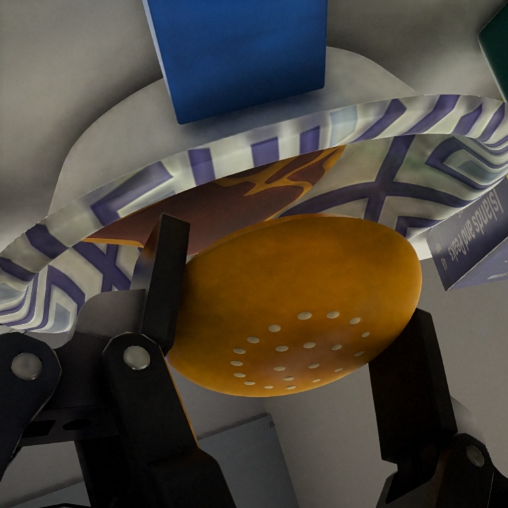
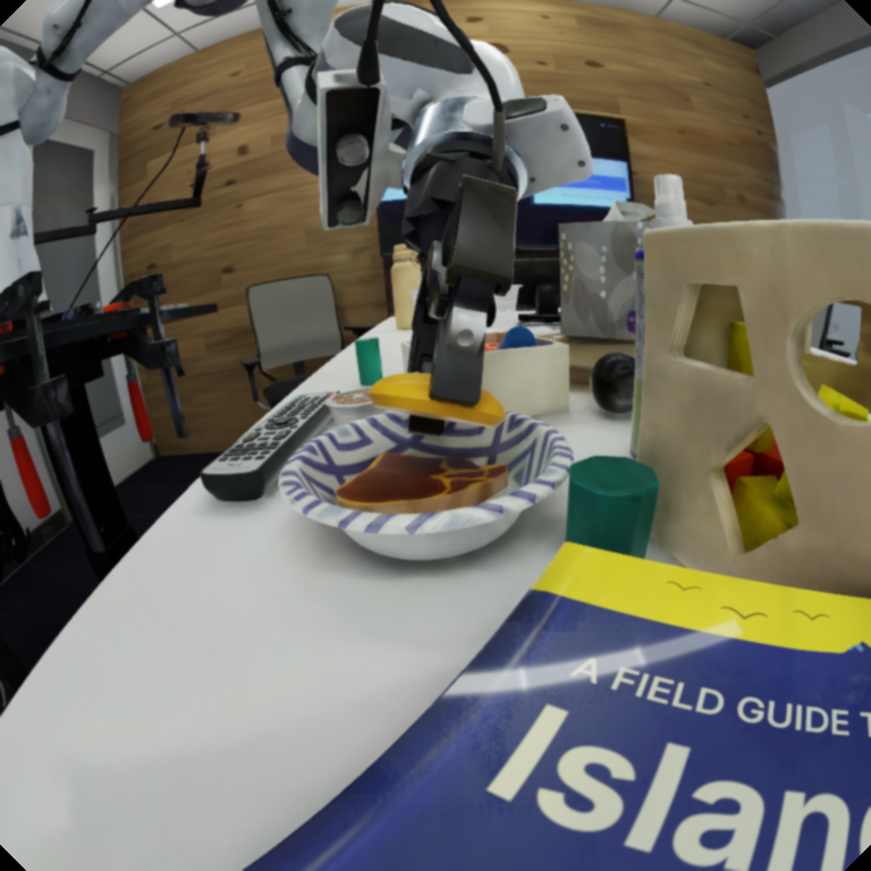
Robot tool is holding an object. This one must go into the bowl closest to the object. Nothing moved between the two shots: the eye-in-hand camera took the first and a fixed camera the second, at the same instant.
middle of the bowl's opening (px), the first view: (264, 255)
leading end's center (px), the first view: (283, 293)
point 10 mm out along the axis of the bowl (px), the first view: (274, 287)
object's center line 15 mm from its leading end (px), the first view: (297, 341)
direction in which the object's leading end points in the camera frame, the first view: [-0.19, -0.76, 0.62]
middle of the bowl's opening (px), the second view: (423, 446)
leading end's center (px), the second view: (434, 417)
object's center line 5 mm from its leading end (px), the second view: (436, 408)
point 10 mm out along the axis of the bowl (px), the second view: (422, 428)
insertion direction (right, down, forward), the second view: [0.08, 0.93, 0.35]
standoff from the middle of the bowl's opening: 13.7 mm
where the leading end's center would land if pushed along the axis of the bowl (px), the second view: (436, 442)
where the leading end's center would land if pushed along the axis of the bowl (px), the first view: (268, 246)
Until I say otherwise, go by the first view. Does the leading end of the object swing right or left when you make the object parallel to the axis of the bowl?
left
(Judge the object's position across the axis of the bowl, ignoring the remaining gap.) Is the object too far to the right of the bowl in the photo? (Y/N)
Y
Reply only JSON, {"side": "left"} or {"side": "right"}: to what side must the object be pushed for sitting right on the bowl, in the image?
{"side": "left"}
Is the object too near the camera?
Yes
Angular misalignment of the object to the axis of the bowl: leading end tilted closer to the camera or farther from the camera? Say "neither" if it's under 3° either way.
farther
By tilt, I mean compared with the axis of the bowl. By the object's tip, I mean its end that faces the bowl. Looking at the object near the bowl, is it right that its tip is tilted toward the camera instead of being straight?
No
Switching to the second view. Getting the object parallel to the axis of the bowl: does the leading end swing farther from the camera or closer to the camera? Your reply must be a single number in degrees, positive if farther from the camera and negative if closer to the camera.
20
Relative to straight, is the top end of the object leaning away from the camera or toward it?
It leans 20 degrees away from the camera.
